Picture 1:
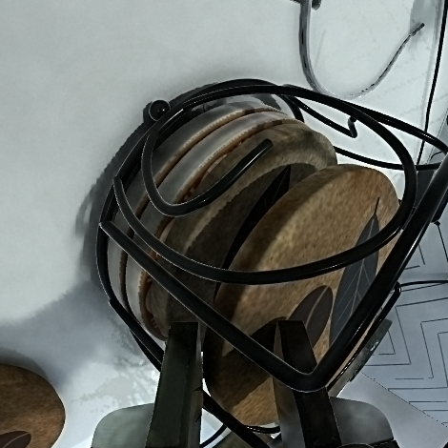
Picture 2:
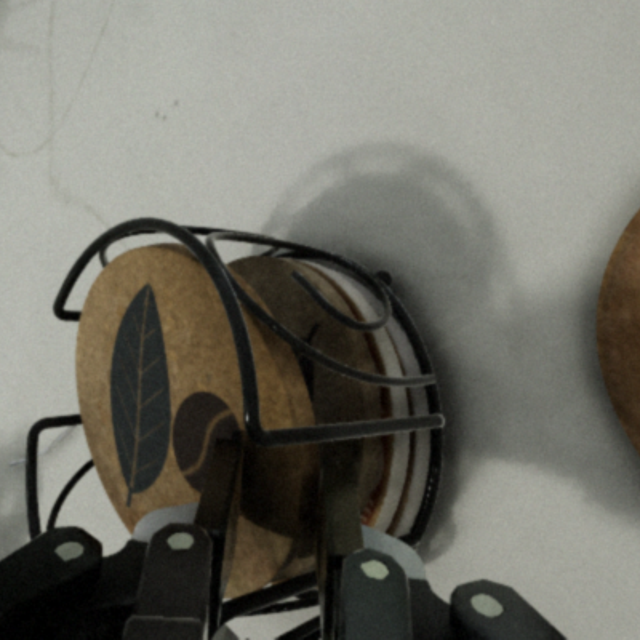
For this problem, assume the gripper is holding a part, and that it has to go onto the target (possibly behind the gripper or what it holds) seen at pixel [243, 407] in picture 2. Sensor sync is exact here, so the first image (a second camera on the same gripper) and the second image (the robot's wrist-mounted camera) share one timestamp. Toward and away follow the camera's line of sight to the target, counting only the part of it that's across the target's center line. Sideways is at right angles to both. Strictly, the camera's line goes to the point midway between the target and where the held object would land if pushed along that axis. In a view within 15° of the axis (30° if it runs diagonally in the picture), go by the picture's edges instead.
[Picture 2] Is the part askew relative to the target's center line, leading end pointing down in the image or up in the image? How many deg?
16° up

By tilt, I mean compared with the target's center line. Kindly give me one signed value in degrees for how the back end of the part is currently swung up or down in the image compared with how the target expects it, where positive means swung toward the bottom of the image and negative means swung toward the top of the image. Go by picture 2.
+16°

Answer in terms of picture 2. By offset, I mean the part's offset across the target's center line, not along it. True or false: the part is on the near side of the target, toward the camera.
True

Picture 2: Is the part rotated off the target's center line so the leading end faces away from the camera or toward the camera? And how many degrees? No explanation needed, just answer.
2° away

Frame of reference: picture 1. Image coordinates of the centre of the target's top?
[268, 254]

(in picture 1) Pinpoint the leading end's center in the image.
[316, 301]

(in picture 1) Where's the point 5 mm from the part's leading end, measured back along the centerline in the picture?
[328, 307]

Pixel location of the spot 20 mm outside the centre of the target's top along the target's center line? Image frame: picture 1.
[310, 283]

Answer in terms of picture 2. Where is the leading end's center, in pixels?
[187, 407]

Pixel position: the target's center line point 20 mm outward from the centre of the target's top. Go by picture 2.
[195, 409]

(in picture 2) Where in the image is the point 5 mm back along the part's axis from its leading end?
[174, 413]

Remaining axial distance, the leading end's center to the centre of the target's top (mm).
26 mm

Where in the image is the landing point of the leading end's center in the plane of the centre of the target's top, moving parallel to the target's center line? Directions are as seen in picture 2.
[252, 404]

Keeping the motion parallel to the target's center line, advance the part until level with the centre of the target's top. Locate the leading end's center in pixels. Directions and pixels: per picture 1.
[261, 262]

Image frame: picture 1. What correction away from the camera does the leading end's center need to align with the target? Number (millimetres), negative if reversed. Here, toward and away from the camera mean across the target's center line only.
1
